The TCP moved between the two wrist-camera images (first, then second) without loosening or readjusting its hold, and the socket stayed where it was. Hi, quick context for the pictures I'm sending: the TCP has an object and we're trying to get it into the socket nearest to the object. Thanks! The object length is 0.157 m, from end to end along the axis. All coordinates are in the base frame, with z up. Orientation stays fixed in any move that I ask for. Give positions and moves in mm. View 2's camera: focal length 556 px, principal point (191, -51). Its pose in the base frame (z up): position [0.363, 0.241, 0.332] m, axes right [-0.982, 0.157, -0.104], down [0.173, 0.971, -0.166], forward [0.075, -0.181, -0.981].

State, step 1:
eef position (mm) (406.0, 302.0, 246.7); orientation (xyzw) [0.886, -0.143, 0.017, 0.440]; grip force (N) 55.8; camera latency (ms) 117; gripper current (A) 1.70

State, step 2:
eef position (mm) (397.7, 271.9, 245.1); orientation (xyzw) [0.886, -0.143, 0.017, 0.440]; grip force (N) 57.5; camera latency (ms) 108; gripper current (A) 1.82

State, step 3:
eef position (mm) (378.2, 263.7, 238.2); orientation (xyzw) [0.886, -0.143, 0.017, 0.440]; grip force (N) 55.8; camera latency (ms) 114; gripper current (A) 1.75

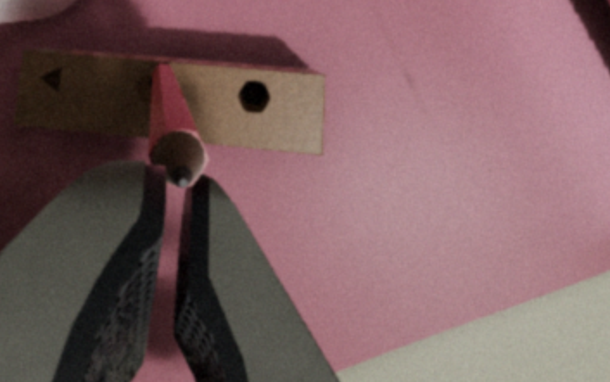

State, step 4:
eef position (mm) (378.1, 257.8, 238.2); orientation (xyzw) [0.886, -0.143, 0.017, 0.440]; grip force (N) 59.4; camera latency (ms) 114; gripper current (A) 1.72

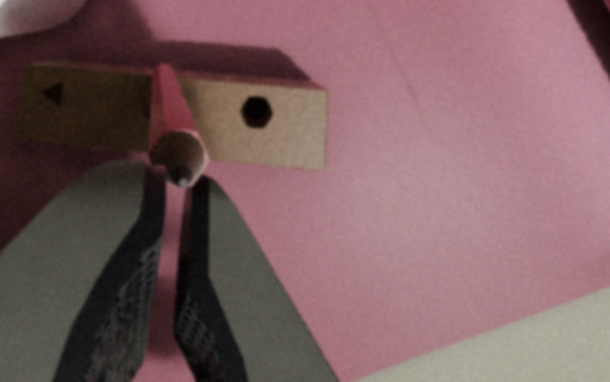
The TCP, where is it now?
(378.1, 257.8, 238.2)
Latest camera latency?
114 ms
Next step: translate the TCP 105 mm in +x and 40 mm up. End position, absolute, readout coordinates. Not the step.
(483.1, 257.8, 278.2)
